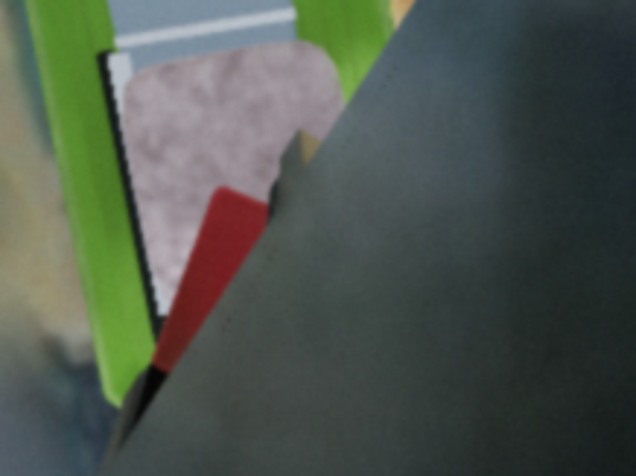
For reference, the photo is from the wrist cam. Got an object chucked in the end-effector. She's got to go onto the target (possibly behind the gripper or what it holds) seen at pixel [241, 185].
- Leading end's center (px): (283, 314)
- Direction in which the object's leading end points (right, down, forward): [0.14, -0.15, 0.98]
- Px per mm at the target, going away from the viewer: 7.0
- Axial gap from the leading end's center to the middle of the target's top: 34.8 mm
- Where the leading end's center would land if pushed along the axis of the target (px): (295, 209)
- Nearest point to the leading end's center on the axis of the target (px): (217, 284)
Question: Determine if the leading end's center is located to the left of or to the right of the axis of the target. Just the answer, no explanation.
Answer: Right
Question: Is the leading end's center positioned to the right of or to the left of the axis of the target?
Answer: Right
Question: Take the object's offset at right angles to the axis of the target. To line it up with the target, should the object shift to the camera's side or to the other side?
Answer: the camera's side
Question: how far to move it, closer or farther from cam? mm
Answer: closer, 1.9 mm
